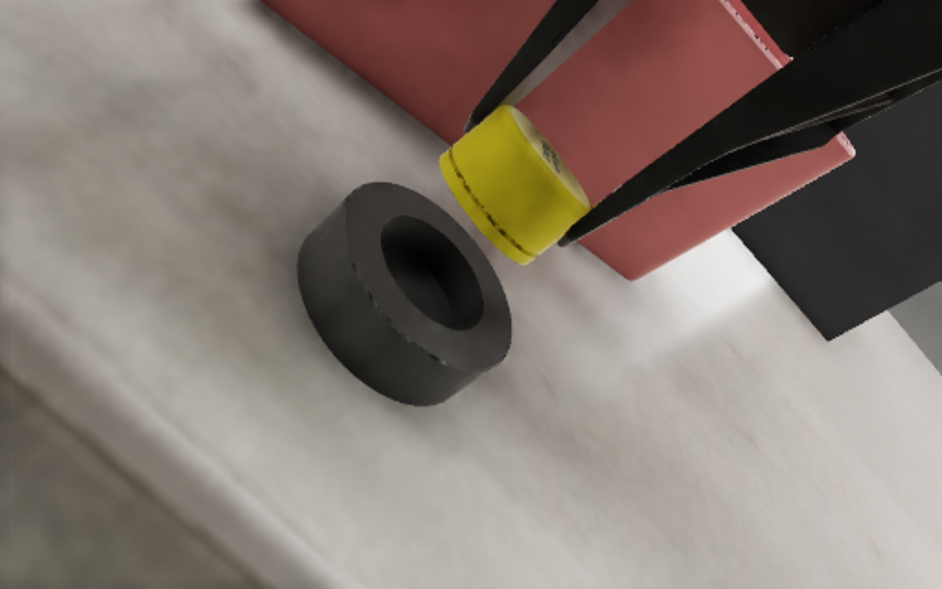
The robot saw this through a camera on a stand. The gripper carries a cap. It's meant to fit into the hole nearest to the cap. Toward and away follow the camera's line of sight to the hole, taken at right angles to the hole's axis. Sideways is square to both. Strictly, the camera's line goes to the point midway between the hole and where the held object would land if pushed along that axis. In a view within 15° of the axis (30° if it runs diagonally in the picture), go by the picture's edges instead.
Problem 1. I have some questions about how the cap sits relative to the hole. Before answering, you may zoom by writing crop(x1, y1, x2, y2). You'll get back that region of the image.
crop(280, 20, 660, 400)
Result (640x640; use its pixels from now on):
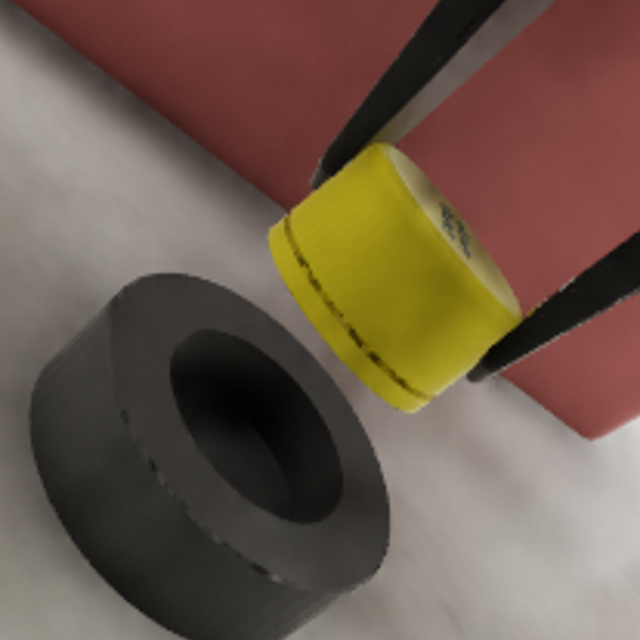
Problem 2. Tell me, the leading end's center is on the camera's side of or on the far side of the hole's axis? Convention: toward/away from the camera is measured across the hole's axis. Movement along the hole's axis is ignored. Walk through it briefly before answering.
Leading end at (344, 320), hole at (260, 424)
Gap along the axis ≈ 24.5 mm
Pushed straight in, it lands at (228, 418)
Its miss has a component of 21.1 px towards the camera
Scale that way ≈ 3.49 px/mm
Offset = 21.1 / 3.49 = 6.0 mm
Final answer: camera's side
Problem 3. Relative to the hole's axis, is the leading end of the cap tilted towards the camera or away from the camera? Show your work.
Leading end at (344, 320)
10 mm back along its center line: (400, 274)
If it were straight, that would be at (396, 276)
The difference has a component of 5.6 px away from the camera
At about 2.81 px/mm, that's 5.6 / 2.81 = 2.0 mm
Its tail end leans asin(2.0 / 10) = 12° that way, so its leading end points towards the camera
Final answer: towards
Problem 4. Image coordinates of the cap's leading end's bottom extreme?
(416, 410)
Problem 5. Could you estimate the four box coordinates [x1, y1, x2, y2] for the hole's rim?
[170, 329, 342, 523]
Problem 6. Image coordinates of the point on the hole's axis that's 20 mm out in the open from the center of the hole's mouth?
(353, 347)
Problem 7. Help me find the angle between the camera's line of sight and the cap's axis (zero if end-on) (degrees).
77°
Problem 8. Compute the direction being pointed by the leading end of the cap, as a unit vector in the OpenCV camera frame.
[-0.75, 0.58, 0.31]
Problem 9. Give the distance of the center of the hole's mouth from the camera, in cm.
19.5 cm
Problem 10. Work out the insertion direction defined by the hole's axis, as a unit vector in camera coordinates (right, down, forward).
[-0.69, 0.53, 0.50]
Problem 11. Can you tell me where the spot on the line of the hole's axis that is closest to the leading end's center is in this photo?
(375, 329)
